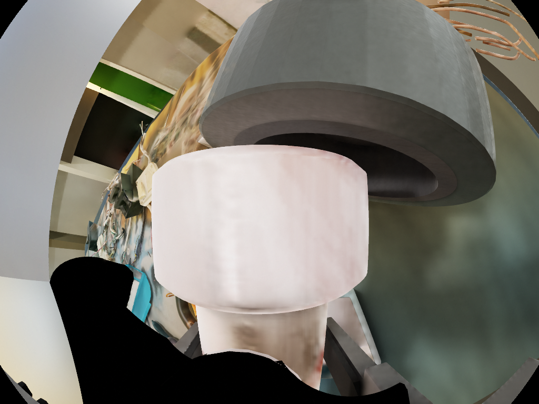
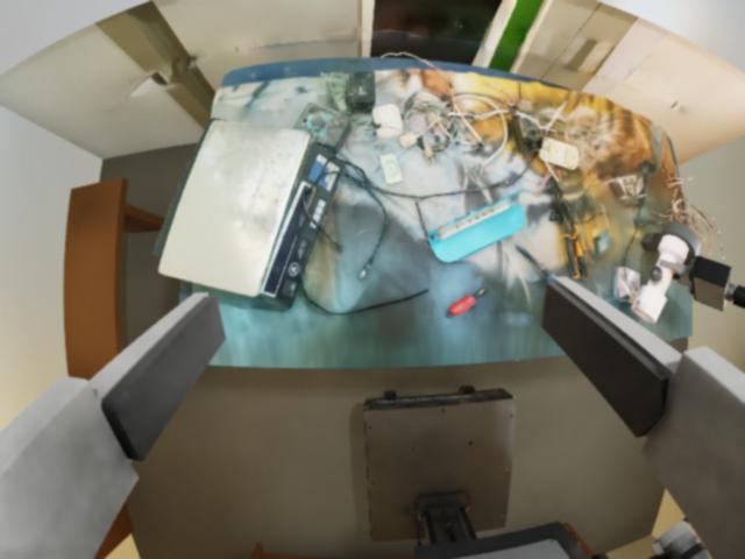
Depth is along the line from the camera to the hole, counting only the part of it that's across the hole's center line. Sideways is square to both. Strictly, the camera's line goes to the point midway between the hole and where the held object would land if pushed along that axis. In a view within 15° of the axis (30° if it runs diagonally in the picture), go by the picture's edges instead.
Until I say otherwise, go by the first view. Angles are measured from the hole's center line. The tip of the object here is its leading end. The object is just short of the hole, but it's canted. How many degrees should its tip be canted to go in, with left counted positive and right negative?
-14°
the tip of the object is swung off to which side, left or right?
left
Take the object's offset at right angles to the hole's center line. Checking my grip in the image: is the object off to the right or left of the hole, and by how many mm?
Left, 31 mm
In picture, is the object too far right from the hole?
No
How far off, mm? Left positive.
31 mm
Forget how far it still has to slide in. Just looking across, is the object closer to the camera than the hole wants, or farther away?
closer
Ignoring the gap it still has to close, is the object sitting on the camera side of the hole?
Yes
